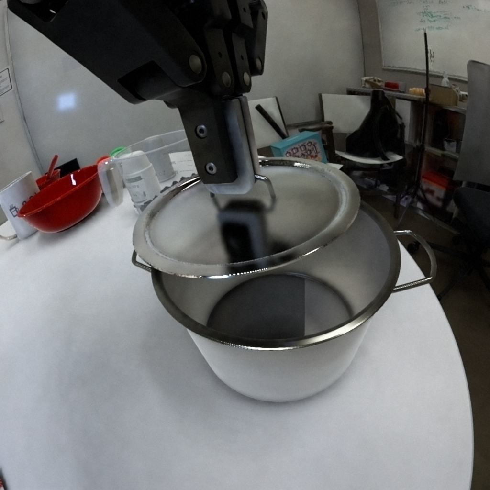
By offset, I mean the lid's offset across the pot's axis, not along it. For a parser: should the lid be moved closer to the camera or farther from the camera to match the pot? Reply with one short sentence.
It should be moved closer to the camera.
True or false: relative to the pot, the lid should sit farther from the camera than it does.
False
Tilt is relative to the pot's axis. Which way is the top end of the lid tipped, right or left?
It's tipped left.
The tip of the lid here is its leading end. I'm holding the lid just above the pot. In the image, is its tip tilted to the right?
Yes
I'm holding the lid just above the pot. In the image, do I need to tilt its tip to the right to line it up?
No
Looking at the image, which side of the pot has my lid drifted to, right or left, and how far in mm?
Left, 11.0 mm
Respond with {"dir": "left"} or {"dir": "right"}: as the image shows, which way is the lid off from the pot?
{"dir": "left"}
